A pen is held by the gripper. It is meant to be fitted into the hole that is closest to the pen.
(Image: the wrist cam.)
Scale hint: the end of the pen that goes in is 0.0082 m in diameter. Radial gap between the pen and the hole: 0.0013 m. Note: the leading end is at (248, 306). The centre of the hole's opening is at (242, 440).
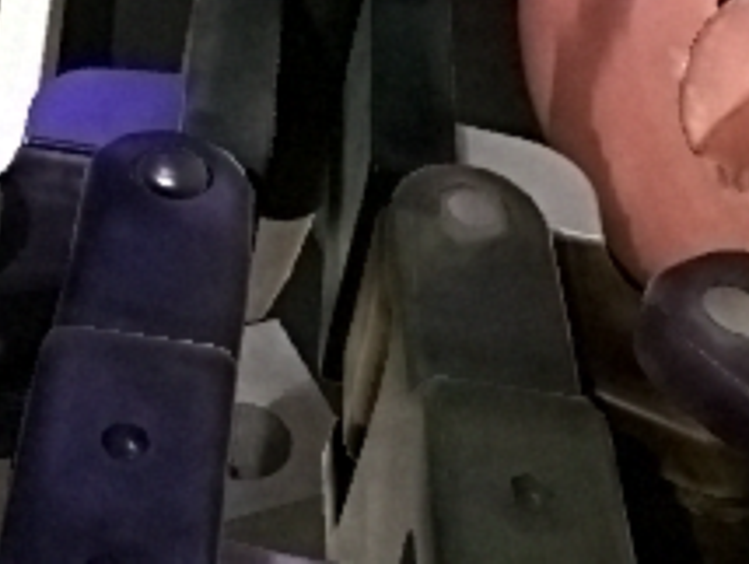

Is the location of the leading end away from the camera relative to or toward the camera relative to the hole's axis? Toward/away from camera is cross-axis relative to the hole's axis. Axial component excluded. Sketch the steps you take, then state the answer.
Leading end at (248, 306), hole at (242, 440)
Gap along the axis ≈ 25.5 mm
Pushed straight in, it lands at (225, 500)
Its miss has a component of 61.8 px toward the camera
Scale that way ≈ 7.32 px/mm
Offset = 61.8 / 7.32 = 8.4 mm
=> Toward
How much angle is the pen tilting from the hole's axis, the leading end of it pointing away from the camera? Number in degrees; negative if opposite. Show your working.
If it were straight, the pen would be seen about 49° from end-on
It's seen about 43° from end-on
Its tail end leans 49 - 43 = 6° toward the camera, so its leading end points away from the camera
=> 6
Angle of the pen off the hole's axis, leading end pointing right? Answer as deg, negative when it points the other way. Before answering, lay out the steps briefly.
Leading end at (248, 306)
30 mm back along its center line: (295, 78)
If it were straight, that would be at (278, 55)
The difference has a component of 20.0 px right
At about 10.67 px/mm, that's 20.0 / 10.67 = 1.9 mm
Its tail end leans asin(1.9 / 30) = 4° that way, so its leading end points left
=> -4
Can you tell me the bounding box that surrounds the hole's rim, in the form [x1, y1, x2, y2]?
[191, 402, 292, 480]
